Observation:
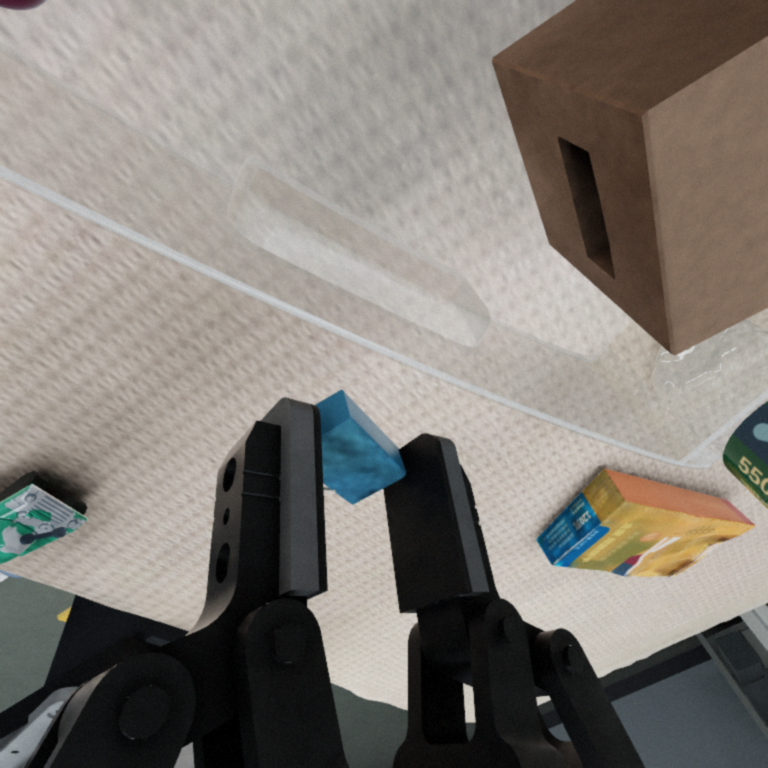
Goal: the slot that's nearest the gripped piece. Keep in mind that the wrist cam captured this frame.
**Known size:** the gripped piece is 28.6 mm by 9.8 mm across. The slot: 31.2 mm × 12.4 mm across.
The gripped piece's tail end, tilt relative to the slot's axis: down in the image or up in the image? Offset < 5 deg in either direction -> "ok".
ok

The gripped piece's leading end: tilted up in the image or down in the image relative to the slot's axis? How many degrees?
0 deg

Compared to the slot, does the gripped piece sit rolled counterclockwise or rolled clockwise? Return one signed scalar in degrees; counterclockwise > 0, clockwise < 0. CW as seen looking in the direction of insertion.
-4

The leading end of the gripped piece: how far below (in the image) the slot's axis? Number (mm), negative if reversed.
19.5

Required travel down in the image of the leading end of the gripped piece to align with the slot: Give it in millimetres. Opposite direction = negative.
-19.5

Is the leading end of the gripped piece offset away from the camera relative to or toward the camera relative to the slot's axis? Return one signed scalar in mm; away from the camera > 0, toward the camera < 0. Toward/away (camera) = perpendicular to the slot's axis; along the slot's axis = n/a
1.5

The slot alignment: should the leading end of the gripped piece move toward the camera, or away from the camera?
Toward

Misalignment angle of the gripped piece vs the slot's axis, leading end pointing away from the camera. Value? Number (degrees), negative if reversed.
1
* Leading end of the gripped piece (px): (377, 434)
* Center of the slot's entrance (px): (588, 212)
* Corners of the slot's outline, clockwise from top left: (556, 135), (590, 152), (617, 281), (587, 256)
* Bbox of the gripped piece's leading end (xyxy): [342, 388, 408, 475]
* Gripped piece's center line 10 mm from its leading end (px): (342, 454)
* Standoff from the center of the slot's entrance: 63.5 mm
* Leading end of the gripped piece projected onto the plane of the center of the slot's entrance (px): (632, 294)
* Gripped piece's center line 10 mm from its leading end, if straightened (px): (342, 453)
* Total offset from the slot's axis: 19.5 mm
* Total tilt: 1 deg
